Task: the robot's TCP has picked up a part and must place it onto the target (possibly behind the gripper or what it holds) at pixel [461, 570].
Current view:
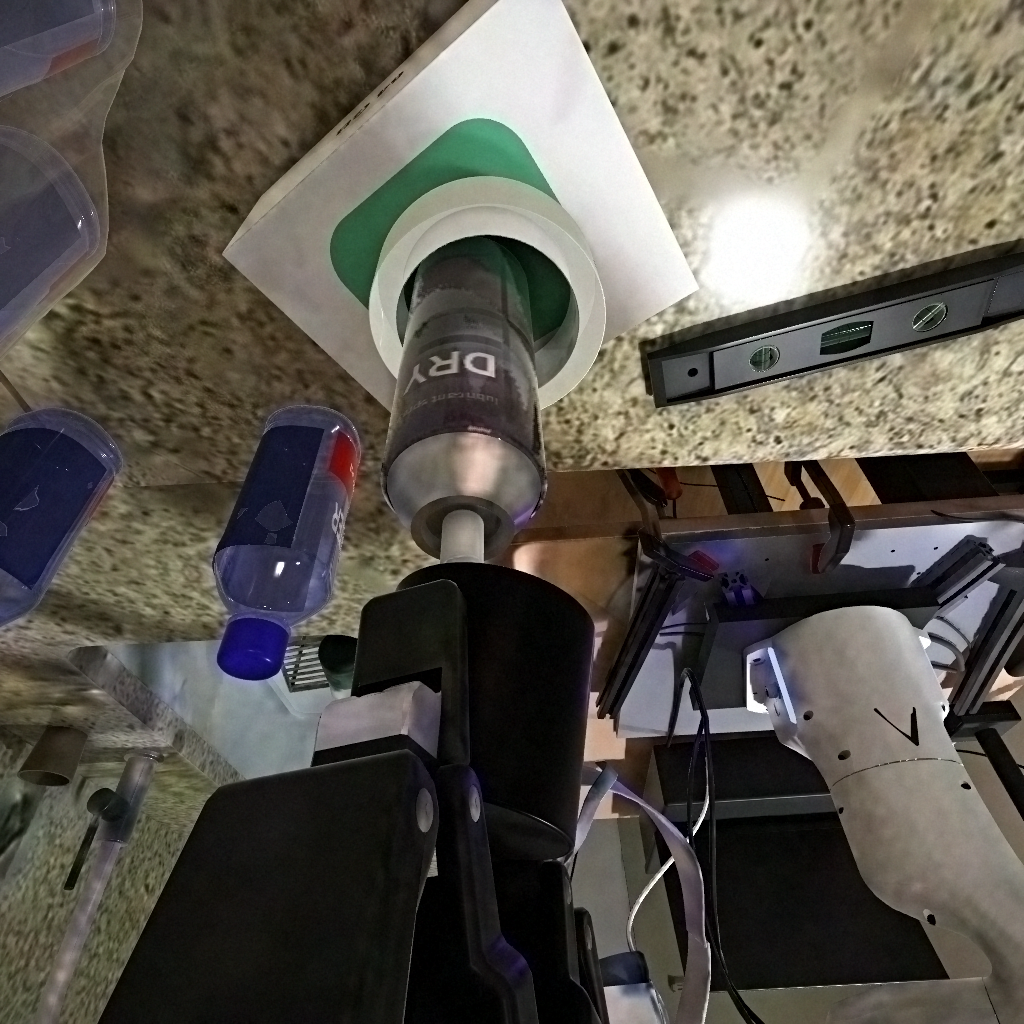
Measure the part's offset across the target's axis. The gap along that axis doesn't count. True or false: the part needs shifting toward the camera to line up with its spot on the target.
False

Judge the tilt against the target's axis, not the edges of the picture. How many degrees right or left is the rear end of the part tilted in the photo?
12° left.

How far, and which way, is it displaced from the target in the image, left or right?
8.4 mm right

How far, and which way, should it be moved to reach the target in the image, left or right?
8.4 mm left

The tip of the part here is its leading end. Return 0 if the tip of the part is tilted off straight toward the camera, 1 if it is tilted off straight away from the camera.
0
